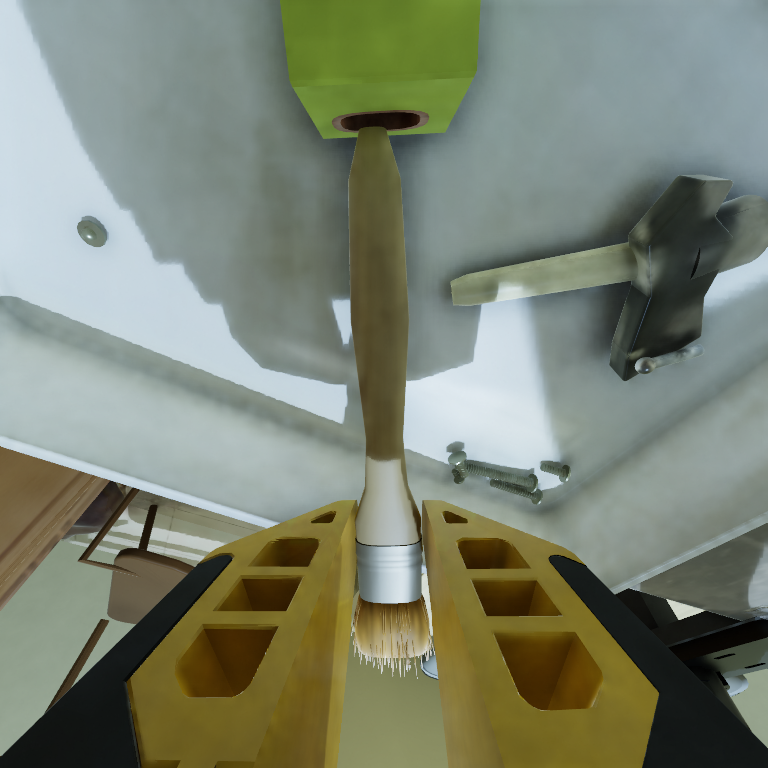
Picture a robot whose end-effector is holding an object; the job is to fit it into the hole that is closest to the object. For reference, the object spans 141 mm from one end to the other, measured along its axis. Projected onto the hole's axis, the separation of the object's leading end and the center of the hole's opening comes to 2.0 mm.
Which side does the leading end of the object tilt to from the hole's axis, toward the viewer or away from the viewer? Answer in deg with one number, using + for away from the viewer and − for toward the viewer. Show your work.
If it were straight, the object would be seen about 75° from end-on
It's seen about 71° from end-on
Its rear end leans 75 - 71 = 4° toward the viewer, so its leading end points away from the viewer
Final answer: 4
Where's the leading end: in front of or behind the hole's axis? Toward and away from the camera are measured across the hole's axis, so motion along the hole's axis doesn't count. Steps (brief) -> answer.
Leading end at (372, 131), hole at (380, 122)
Gap along the axis ≈ 2.0 mm
Pushed straight in, it lands at (372, 117)
Its miss has a component of 4.9 px toward the viewer
Scale that way ≈ 1.9 px/mm
Offset = 4.9 / 1.9 = 2.6 mm
Final answer: In front
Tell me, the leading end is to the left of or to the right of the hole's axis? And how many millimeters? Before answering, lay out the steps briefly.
Leading end at (372, 131), hole at (380, 122)
Gap along the axis ≈ 2.0 mm
Pushed straight in, it lands at (372, 117)
Its miss has a component of 8.2 px to the left
Scale that way ≈ 5.46 px/mm
Offset = 8.2 / 5.46 = 1.5 mm
Final answer: Left, 1.5 mm
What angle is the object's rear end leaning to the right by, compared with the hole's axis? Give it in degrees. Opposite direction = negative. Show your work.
Leading end at (372, 131)
50 mm back along its center line: (382, 390)
If it were straight, that would be at (383, 384)
The difference has a component of 1.1 px to the left
At about 4.25 px/mm, that's 1.1 / 4.25 = 0.3 mm
Its rear end leans asin(0.3 / 50) = 0° that way
Final answer: 0
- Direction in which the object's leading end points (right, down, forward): [-0.04, -0.95, -0.32]
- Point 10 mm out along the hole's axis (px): (382, 184)
